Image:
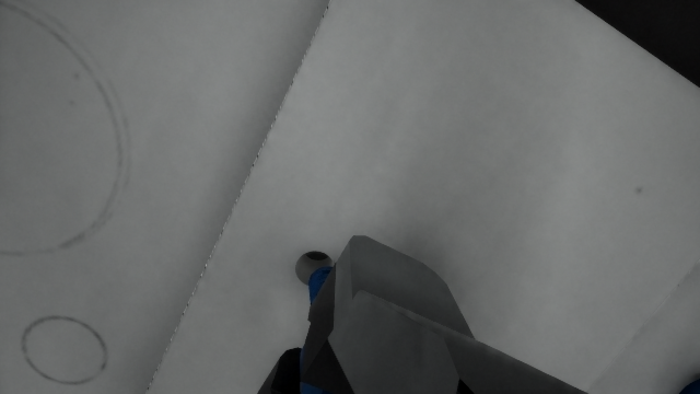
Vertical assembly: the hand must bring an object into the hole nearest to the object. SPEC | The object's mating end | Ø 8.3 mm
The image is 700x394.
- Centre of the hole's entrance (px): (315, 269)
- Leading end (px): (326, 280)
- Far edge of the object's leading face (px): (324, 295)
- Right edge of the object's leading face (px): (344, 280)
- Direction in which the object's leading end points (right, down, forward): [-0.16, -0.38, 0.91]
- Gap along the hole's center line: 2.4 mm
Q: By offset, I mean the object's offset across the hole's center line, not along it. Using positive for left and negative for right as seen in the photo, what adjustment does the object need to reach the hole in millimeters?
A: +2.9 mm
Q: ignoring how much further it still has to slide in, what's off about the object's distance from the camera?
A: it's too far
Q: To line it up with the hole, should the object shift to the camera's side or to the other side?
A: the camera's side
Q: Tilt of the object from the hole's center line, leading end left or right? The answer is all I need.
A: Left
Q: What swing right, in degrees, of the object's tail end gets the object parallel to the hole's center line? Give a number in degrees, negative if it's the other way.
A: -8
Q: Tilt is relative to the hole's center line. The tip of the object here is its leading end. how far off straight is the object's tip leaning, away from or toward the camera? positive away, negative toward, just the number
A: -7°
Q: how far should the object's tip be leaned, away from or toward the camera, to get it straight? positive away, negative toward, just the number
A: +7°
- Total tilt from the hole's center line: 10 deg
